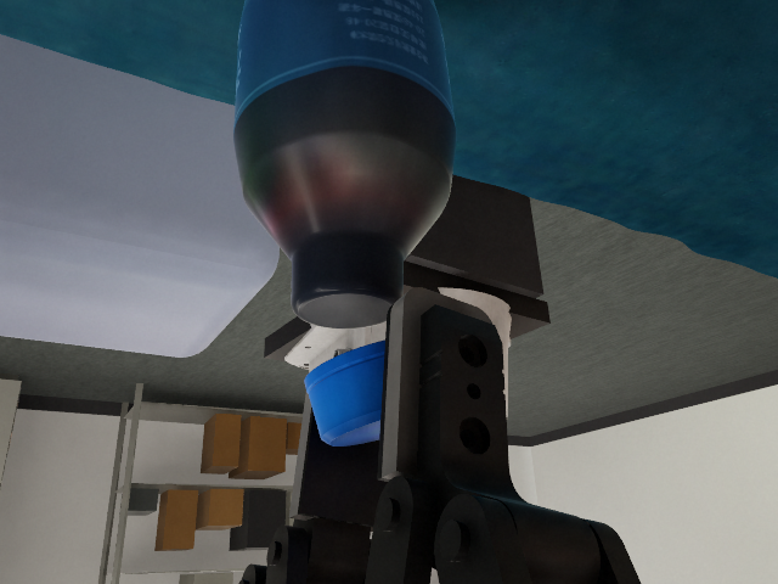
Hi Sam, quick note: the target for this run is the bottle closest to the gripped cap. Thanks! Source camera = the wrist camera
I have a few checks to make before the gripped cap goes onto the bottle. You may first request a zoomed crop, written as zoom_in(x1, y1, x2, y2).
zoom_in(230, 140, 500, 410)
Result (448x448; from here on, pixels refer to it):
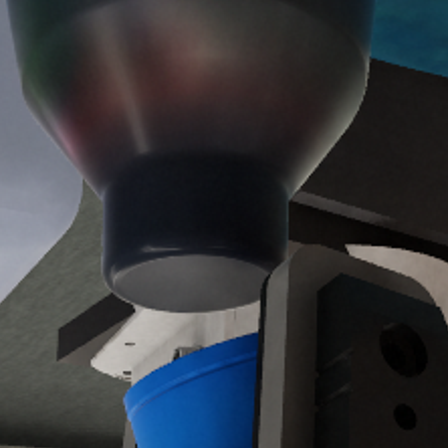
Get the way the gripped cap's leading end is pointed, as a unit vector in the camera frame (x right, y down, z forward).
[-0.27, -0.90, 0.34]
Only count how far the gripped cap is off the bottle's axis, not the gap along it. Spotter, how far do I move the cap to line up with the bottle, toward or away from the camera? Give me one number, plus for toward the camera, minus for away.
-7.6 mm
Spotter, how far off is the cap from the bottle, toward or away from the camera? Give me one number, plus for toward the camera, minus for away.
+7.6 mm
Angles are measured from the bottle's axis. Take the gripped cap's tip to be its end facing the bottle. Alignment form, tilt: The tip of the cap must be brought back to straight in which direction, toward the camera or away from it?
The tip must be brought back 3° away from the camera.
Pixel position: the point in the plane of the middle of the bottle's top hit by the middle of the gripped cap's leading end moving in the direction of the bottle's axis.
(245, 263)
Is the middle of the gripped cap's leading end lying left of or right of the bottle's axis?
right
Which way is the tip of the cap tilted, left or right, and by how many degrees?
Left, 13 degrees
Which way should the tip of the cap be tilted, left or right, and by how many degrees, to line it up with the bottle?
Right, 13 degrees
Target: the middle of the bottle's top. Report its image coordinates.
(195, 285)
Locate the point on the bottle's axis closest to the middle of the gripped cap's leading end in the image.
(196, 385)
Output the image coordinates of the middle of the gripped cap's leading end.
(248, 367)
